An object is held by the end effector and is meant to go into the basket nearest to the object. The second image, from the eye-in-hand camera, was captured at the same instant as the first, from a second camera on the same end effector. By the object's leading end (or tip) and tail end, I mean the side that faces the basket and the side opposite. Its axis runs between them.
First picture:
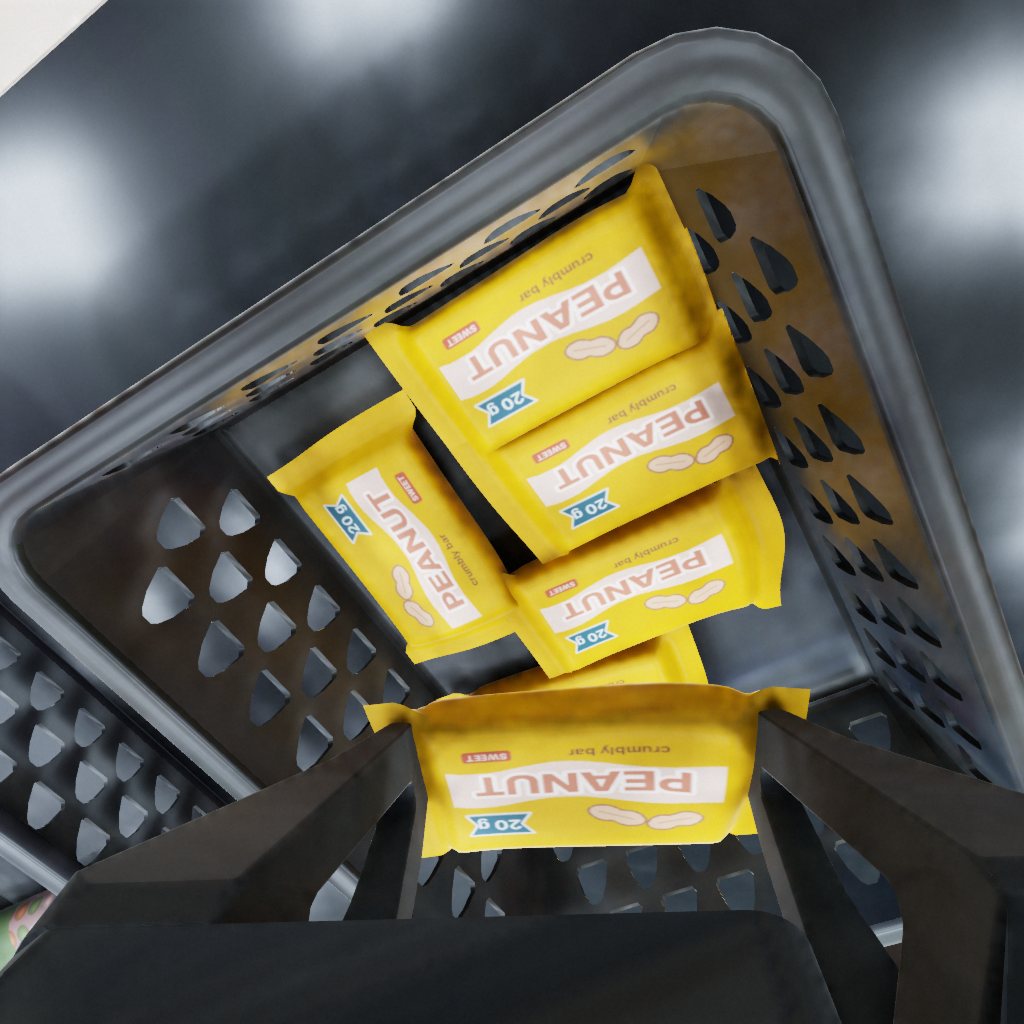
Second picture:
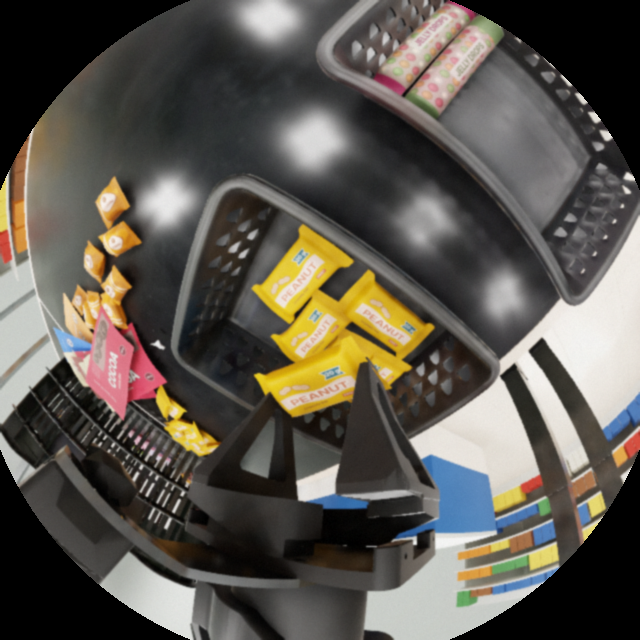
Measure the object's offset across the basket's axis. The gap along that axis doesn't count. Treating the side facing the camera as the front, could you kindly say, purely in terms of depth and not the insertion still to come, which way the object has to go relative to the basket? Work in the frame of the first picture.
Toward the back
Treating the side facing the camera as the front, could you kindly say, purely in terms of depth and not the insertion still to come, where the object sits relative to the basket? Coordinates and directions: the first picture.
In front of it
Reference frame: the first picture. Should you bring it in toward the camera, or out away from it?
Out away from it
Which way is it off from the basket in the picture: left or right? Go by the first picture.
Left
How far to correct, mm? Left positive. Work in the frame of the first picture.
-1.7 mm
